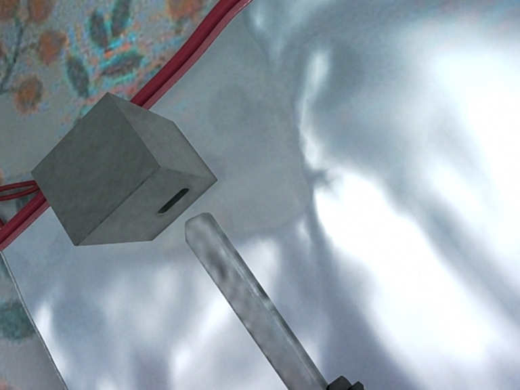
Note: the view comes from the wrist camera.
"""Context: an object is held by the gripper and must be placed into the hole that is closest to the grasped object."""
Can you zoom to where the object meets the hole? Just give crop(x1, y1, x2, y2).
crop(110, 190, 310, 390)
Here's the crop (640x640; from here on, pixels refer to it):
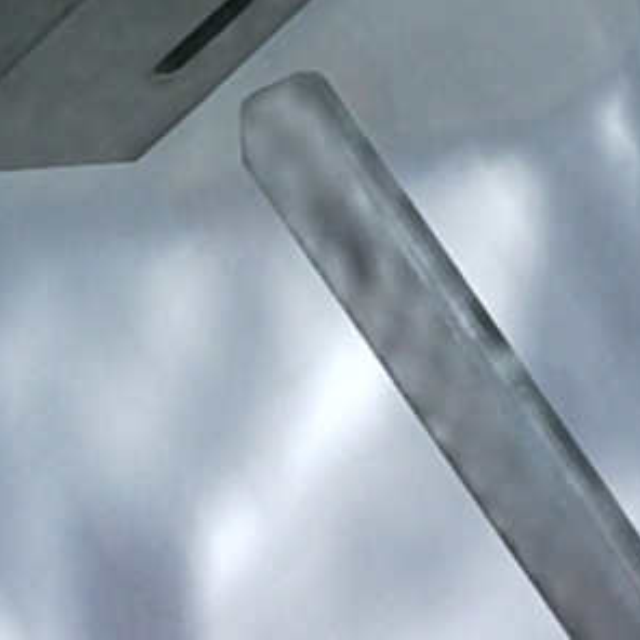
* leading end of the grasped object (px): (259, 88)
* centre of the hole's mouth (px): (203, 34)
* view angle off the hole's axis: 69.0 deg
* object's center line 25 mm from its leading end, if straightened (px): (368, 242)
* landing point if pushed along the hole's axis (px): (218, 30)

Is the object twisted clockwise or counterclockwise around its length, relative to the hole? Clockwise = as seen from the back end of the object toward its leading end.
counterclockwise

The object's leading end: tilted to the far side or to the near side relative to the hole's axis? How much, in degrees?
1.6 deg to the near side

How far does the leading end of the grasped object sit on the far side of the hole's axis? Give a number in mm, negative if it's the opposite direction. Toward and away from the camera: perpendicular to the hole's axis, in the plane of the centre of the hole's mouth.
1.7

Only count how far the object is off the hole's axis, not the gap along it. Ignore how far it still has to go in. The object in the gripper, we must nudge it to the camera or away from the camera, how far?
To the camera, 1.7 mm.
